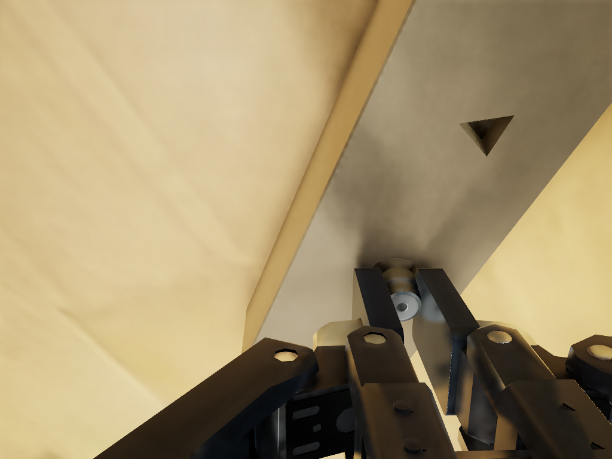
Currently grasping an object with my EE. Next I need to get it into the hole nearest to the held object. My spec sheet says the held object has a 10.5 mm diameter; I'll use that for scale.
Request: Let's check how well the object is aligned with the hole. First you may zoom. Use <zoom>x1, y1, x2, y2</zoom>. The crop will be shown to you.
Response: <zoom>330, 230, 440, 340</zoom>
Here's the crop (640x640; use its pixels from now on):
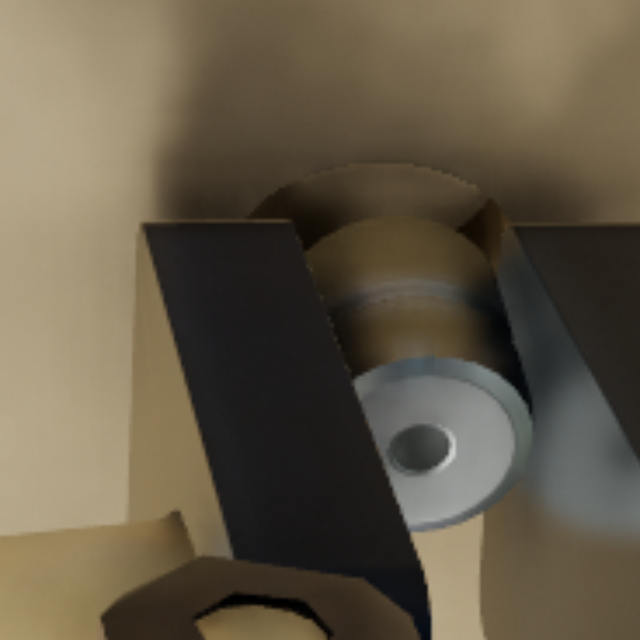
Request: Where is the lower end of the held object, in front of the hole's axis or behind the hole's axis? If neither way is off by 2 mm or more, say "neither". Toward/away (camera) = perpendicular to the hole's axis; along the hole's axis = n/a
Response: neither
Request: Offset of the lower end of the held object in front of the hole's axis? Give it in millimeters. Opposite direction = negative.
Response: 0
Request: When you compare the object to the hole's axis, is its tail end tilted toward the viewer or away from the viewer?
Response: toward
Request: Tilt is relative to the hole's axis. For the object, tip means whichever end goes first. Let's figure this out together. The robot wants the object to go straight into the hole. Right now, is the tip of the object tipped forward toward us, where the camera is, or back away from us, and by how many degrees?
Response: Back away from us, 12 degrees.
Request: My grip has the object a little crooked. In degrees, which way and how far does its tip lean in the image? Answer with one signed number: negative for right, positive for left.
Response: 4°
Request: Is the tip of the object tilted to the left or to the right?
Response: The tip is tilted to the left.
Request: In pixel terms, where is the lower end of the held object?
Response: (386, 304)
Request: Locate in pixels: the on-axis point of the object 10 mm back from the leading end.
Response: (419, 437)
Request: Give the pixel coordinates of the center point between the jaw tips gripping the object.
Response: (390, 420)
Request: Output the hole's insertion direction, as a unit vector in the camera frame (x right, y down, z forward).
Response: [0.02, -0.69, 0.72]
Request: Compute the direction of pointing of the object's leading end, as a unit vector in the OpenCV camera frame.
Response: [-0.02, -0.52, 0.85]
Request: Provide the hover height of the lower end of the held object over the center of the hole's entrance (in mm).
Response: 3
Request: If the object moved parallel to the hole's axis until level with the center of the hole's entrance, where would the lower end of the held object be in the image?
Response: (381, 259)
